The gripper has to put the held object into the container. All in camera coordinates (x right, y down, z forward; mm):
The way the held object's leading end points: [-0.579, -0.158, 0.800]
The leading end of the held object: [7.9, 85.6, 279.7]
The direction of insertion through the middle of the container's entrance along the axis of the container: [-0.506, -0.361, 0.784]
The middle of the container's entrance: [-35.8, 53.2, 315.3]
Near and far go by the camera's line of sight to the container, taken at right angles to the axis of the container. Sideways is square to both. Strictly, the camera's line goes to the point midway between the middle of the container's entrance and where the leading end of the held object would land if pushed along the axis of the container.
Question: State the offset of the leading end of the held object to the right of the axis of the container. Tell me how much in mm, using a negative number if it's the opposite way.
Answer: 5.1
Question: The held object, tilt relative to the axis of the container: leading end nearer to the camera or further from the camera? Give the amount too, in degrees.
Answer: 7° further
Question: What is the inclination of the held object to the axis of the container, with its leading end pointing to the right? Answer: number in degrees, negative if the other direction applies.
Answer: -10
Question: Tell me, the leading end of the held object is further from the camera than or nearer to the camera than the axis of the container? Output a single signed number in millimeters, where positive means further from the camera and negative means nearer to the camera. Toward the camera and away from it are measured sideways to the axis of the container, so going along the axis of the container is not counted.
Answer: 19.8
